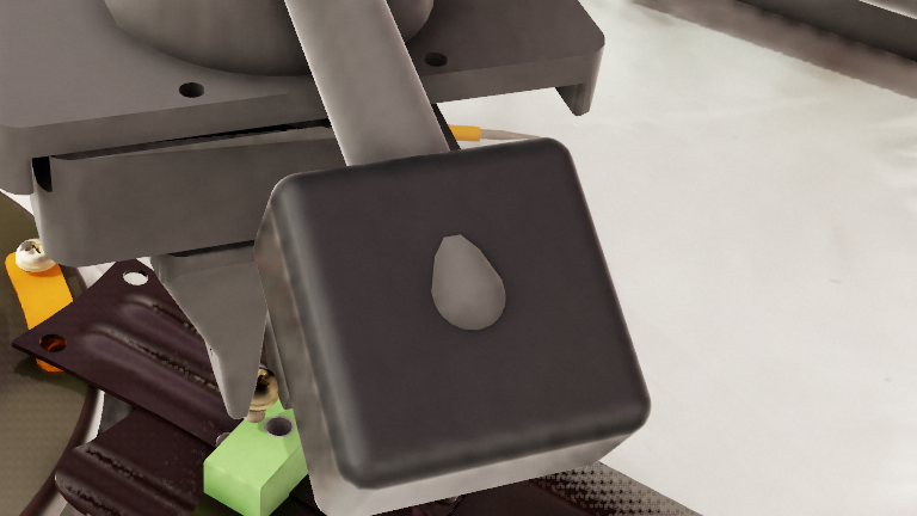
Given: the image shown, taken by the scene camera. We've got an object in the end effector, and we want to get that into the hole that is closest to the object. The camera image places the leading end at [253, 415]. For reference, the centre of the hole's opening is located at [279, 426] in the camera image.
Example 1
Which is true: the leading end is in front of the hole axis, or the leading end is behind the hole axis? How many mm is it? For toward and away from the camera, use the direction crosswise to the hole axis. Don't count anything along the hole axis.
0 mm
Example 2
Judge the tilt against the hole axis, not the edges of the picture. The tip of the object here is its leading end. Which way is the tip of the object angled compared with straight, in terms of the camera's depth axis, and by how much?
Away from the camera, 9°
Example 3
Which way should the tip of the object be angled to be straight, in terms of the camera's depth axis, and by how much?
Toward the camera, 9°
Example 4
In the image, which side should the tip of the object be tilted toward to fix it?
Right
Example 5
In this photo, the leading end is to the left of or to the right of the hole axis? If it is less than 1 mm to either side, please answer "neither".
Left
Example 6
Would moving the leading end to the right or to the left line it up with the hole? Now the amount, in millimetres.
Right, 6 mm
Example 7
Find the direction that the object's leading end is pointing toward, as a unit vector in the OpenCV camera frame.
[-0.16, 0.66, 0.74]
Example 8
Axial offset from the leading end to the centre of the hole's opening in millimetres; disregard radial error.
3 mm
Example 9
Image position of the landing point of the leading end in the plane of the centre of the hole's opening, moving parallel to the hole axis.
[253, 424]
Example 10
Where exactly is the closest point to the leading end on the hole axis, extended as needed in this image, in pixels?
[279, 417]
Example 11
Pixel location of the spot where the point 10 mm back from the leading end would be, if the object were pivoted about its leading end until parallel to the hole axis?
[254, 382]
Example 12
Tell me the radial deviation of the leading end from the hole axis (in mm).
6 mm
